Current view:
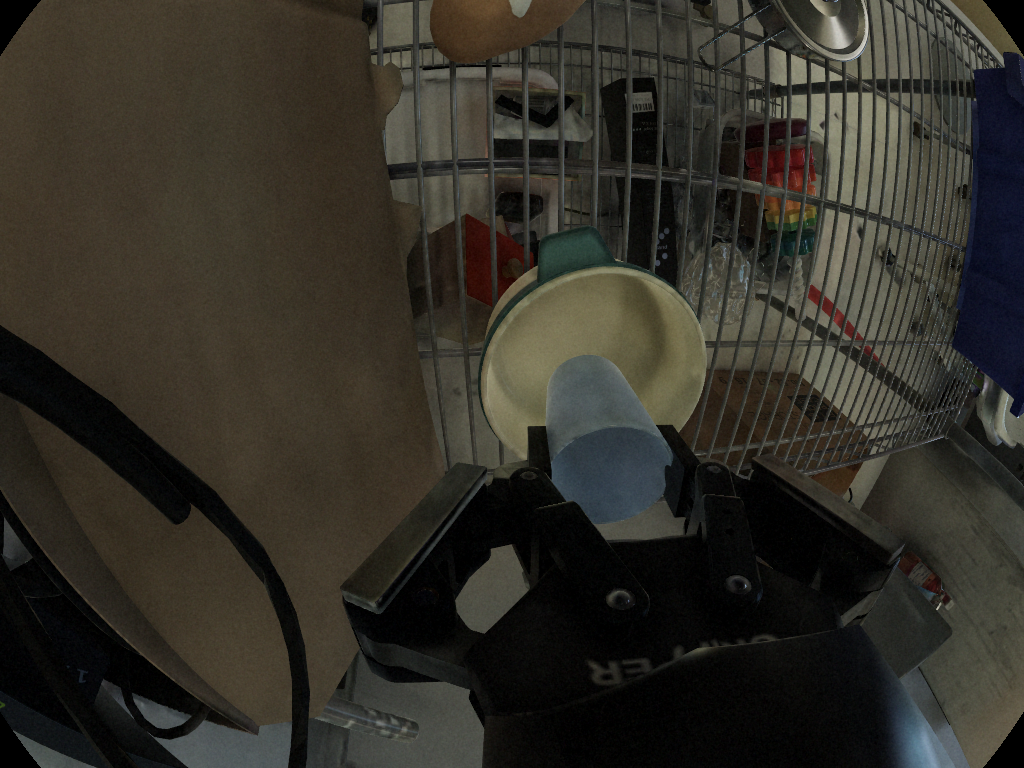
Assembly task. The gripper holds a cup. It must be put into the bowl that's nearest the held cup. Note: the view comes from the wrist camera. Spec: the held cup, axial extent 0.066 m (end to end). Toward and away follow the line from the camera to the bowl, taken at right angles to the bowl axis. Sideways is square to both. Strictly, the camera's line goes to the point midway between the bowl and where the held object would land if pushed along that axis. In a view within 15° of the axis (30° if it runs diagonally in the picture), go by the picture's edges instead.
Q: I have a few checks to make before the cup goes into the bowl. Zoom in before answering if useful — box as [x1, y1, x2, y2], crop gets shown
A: [300, 150, 780, 630]
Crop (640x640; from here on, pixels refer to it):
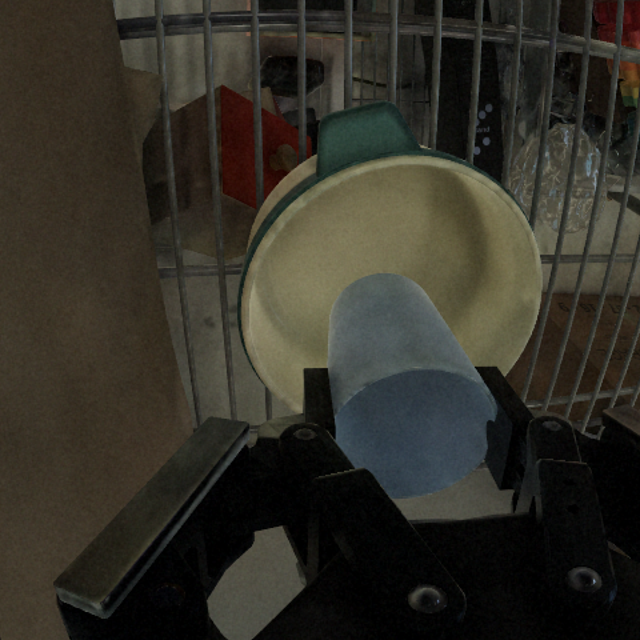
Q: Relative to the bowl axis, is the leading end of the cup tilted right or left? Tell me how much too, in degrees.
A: Right, 5°
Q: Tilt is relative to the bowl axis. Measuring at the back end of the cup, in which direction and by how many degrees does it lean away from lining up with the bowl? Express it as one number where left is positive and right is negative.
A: +5°
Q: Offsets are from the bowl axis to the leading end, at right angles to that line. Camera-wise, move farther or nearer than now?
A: Farther
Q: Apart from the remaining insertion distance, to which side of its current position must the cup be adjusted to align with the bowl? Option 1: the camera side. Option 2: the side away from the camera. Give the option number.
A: 2
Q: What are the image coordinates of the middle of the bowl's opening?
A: (402, 315)
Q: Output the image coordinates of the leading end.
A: (380, 318)
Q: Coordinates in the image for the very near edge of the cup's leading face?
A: (359, 276)
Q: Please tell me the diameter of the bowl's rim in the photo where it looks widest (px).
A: 298 px
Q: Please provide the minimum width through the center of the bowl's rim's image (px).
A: 254 px
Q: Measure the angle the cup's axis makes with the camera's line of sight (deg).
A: 31°
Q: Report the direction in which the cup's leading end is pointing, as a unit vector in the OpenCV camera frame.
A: [0.01, -0.49, 0.87]
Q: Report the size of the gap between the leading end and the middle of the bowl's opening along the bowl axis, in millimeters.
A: 8.8 mm
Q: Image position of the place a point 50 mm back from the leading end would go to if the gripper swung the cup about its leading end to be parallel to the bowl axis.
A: (419, 401)
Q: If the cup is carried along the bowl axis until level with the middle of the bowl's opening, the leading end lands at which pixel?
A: (375, 307)
